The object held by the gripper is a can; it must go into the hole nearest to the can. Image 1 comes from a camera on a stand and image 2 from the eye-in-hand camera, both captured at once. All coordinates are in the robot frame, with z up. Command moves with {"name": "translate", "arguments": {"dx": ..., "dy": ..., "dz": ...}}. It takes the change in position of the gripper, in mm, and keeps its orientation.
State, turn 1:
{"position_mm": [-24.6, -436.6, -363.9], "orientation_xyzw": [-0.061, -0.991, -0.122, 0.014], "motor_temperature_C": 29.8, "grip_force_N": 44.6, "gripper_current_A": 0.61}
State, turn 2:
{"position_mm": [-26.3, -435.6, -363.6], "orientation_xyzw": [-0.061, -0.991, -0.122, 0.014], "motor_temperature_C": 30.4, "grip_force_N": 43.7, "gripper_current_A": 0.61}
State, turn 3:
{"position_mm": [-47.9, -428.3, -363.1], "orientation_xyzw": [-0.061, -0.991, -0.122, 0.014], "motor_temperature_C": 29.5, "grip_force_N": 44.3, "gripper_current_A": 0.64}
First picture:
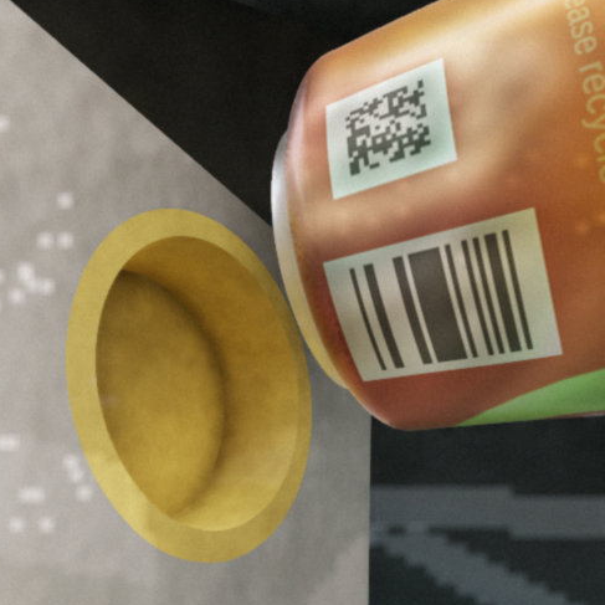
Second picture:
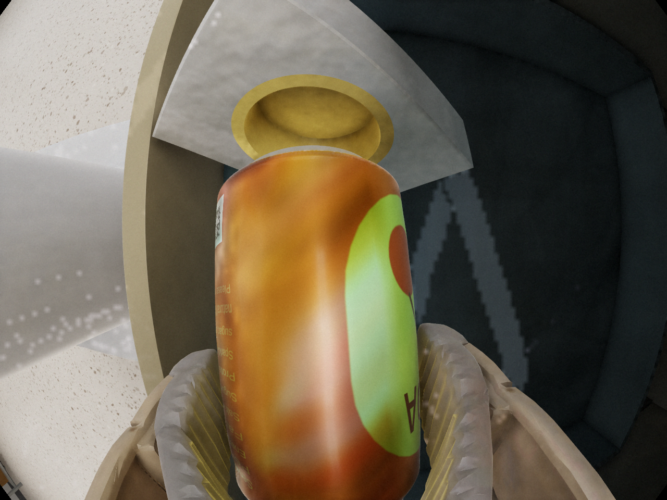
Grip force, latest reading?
44.3 N

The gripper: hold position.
{"name": "translate", "arguments": {"dx": 0.0, "dy": 0.0, "dz": 0.0}}
